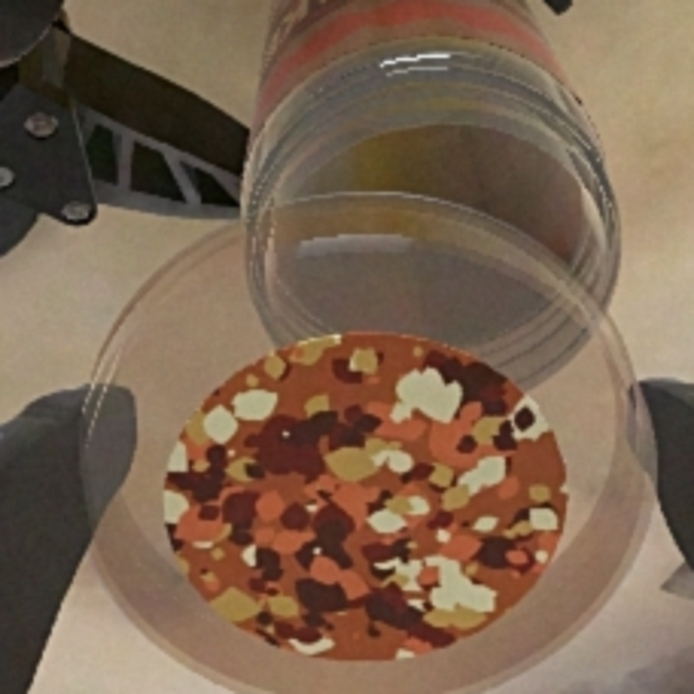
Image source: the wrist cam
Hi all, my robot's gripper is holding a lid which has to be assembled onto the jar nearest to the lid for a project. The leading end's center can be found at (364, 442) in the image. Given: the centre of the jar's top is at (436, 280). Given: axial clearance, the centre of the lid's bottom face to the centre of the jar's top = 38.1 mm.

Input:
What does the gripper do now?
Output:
Swing the lid's back end 7.9° farther from the camera, pivoting on its leading end. Shift the lid 12 mm right and 4 mm farther from the camera. Then guide it straight on.

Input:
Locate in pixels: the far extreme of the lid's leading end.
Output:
(391, 647)

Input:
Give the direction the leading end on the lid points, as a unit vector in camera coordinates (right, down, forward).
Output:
[-0.03, -0.38, 0.92]

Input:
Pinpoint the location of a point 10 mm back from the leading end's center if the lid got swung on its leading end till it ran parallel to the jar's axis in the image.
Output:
(367, 506)

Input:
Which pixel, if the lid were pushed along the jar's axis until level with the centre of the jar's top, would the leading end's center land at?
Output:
(357, 267)
